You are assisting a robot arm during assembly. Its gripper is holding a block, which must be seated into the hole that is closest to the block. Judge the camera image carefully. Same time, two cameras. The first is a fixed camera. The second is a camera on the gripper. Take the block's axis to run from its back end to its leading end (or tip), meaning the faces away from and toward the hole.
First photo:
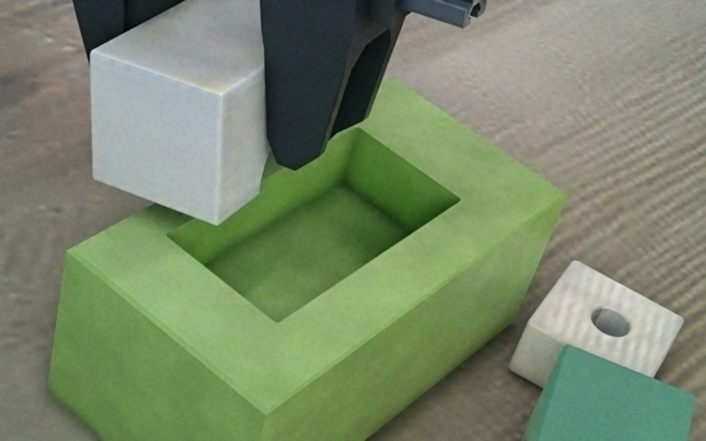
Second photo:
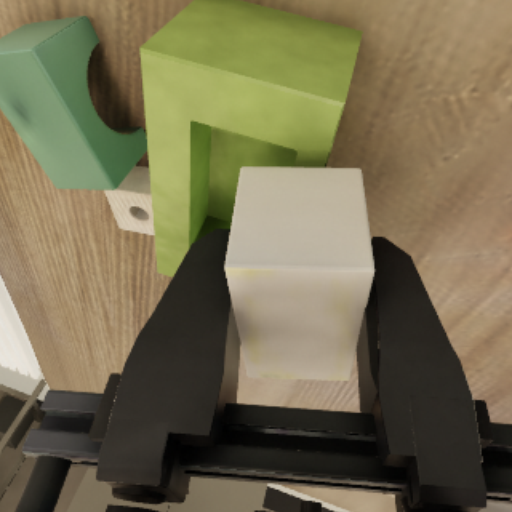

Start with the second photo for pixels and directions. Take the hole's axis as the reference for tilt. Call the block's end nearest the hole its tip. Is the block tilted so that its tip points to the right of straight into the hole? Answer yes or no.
no
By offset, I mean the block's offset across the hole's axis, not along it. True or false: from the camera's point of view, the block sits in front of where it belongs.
True
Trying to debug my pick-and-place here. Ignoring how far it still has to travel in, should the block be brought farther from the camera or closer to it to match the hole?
Farther
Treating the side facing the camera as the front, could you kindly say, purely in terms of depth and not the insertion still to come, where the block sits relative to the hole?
In front of it
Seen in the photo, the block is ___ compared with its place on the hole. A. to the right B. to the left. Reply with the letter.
A
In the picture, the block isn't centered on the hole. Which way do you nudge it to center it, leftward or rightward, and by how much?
Leftward, 22 mm
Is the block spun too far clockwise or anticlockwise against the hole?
anticlockwise
